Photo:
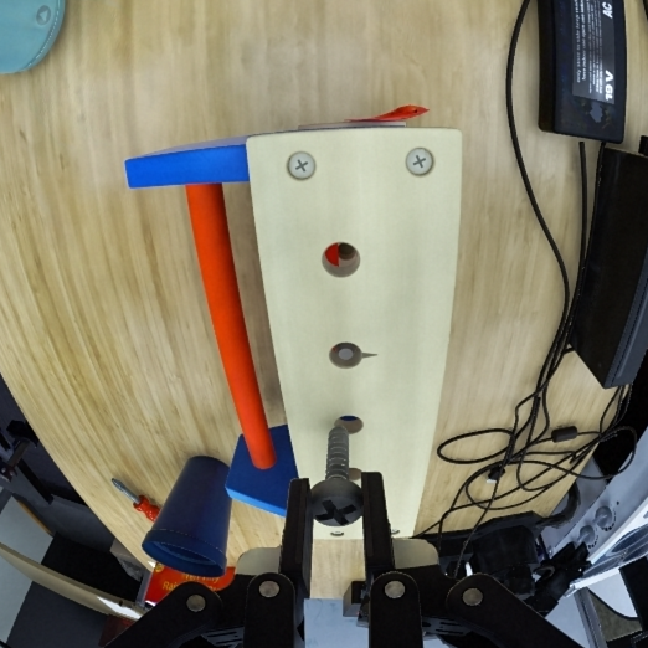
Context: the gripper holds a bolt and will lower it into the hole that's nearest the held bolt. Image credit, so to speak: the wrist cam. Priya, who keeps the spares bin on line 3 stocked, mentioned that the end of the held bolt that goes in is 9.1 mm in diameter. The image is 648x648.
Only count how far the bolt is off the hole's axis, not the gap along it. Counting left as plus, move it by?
-4.5 mm
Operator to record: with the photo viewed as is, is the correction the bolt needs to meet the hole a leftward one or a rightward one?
Rightward
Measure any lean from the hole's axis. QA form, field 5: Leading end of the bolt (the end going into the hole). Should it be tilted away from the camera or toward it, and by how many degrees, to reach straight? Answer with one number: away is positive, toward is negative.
-11°
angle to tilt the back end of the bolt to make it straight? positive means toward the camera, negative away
-11°
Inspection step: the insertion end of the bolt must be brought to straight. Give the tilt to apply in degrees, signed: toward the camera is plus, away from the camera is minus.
11°
